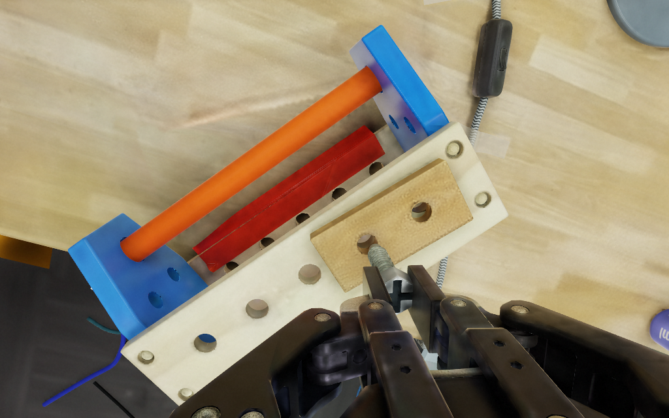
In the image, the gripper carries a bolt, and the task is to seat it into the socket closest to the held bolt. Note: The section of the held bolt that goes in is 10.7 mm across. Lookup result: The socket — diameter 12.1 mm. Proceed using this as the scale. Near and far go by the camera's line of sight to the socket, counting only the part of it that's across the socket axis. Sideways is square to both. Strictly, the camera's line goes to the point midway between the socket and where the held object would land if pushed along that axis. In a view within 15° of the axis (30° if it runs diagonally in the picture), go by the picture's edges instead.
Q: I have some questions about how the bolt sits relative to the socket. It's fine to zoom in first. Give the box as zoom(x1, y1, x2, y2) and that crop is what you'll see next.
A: zoom(320, 210, 420, 310)
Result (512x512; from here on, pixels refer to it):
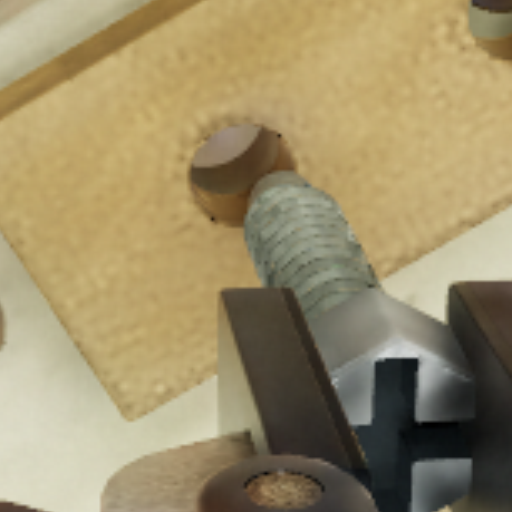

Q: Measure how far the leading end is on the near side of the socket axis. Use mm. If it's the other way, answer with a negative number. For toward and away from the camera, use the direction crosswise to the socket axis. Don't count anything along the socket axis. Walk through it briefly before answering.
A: Leading end at (280, 199), socket at (242, 175)
Gap along the axis ≈ 5.4 mm
Pushed straight in, it lands at (270, 180)
Its miss has a component of 17.2 px to the far side
Scale that way ≈ 7.98 px/mm
Offset = 17.2 / 7.98 = 2.2 mm
So: -2.2

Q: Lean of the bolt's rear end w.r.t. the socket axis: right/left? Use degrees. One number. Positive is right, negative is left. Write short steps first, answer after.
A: Leading end at (280, 199)
50 mm back along its center line: (388, 435)
If it were straight, that would be at (404, 424)
The difference has a component of 18.6 px left
At about 11.6 px/mm, that's 18.6 / 11.6 = 1.6 mm
Its rear end leans asin(1.6 / 50) = 2° that way, so its leading end points right
So: -2
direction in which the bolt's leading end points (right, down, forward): [-0.08, -0.30, 0.95]
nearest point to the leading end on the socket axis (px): (252, 194)
